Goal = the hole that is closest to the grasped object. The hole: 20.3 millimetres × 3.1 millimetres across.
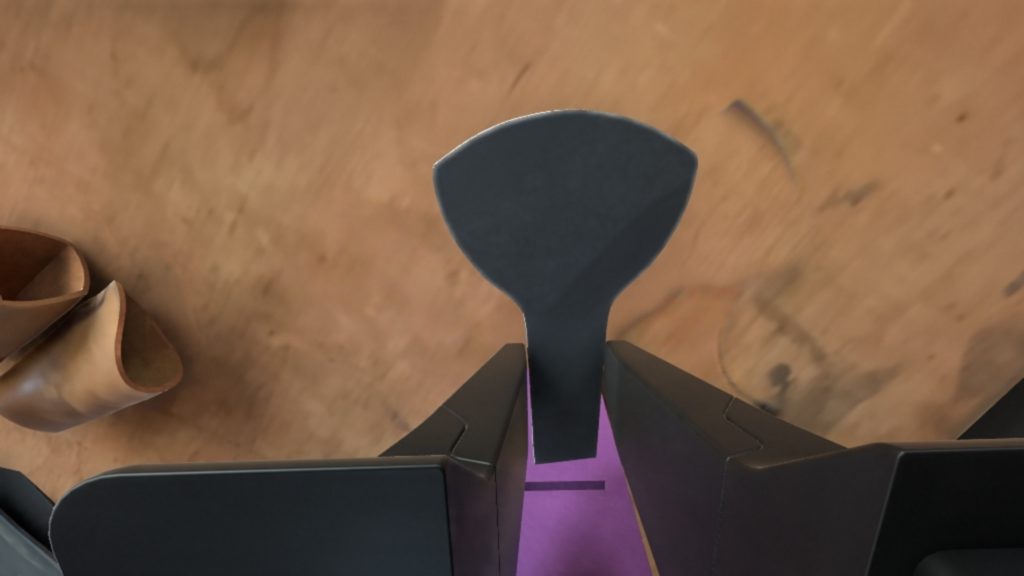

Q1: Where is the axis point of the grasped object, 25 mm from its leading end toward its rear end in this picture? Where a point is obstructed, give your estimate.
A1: (566, 358)
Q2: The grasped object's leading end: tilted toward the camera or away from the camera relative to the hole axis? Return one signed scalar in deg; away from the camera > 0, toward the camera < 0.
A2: 0
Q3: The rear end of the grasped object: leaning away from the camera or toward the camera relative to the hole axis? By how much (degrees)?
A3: 0°
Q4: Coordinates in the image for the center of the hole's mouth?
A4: (563, 485)
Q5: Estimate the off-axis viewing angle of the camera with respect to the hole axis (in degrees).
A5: 50°
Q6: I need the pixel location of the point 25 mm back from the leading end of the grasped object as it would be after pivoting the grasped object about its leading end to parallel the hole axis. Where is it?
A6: (565, 357)
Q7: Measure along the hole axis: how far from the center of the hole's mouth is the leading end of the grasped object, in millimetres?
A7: 12.3 mm
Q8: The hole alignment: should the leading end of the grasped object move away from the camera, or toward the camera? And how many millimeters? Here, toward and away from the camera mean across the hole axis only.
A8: away, 6.3 mm
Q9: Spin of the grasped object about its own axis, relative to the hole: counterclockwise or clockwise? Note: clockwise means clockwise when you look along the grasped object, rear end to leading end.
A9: counterclockwise
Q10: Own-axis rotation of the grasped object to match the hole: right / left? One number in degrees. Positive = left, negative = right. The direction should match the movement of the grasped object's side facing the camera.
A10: 8
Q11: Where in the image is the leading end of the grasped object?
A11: (565, 459)
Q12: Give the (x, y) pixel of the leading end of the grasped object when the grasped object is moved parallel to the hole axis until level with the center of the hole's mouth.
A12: (565, 504)
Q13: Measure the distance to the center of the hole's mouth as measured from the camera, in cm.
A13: 13.7 cm
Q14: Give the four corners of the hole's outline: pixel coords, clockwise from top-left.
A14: (520, 482), (605, 480), (607, 489), (520, 491)
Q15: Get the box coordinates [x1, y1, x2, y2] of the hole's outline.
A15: [520, 480, 607, 491]
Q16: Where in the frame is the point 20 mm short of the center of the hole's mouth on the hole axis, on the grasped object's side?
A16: (563, 413)
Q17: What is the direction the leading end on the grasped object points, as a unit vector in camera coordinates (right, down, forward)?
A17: [0.03, 0.94, 0.34]
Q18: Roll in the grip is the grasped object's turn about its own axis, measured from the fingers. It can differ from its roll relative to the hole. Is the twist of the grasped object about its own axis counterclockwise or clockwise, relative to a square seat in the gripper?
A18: counterclockwise
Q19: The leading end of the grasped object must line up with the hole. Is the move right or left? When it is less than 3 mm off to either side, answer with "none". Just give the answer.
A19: none
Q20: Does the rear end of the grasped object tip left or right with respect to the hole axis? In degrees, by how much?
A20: 0°
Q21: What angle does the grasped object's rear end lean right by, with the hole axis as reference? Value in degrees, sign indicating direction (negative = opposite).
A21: 0
